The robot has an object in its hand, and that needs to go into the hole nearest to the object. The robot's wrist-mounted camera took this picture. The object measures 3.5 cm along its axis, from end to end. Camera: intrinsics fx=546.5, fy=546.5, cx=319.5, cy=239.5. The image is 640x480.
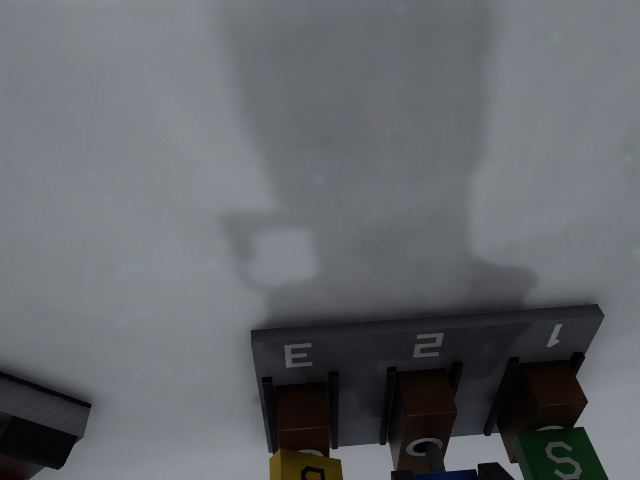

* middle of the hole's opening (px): (424, 447)
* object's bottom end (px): (431, 445)
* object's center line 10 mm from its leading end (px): (437, 472)
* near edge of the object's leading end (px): (431, 442)
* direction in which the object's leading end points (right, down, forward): [-0.08, -0.76, 0.64]
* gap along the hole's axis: 0.6 mm
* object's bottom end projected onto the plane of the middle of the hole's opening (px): (431, 443)
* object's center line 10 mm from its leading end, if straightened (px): (438, 471)

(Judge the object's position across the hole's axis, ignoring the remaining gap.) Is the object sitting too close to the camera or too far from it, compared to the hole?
Too close

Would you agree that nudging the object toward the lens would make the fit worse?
Yes

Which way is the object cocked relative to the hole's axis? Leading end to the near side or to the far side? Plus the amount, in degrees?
near side, 8°

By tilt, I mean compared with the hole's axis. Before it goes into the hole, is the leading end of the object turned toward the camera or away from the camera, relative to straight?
toward

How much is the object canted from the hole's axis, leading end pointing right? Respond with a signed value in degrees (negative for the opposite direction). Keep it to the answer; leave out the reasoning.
2
